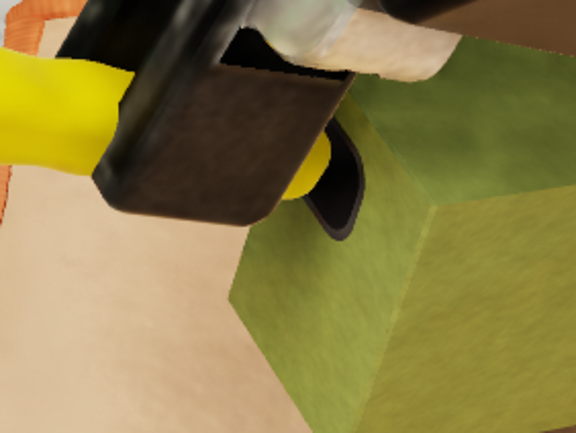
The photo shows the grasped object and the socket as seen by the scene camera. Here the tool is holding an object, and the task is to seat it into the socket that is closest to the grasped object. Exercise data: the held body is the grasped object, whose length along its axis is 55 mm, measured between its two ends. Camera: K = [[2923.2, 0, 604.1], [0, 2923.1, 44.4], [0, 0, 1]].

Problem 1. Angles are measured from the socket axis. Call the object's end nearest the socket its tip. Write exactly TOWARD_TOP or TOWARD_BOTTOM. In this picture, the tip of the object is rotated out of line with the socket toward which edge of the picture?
TOWARD_BOTTOM
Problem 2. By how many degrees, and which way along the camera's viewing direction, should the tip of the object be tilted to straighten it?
11° toward the camera
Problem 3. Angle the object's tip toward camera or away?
toward
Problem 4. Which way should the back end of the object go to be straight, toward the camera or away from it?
Away from the camera, by 11°.
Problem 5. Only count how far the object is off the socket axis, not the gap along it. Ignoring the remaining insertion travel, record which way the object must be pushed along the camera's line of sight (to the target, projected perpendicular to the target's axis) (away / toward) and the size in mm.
Away, 2.9 mm
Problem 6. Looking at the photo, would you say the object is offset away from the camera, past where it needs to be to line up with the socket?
No
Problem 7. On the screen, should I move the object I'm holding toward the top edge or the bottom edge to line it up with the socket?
bottom
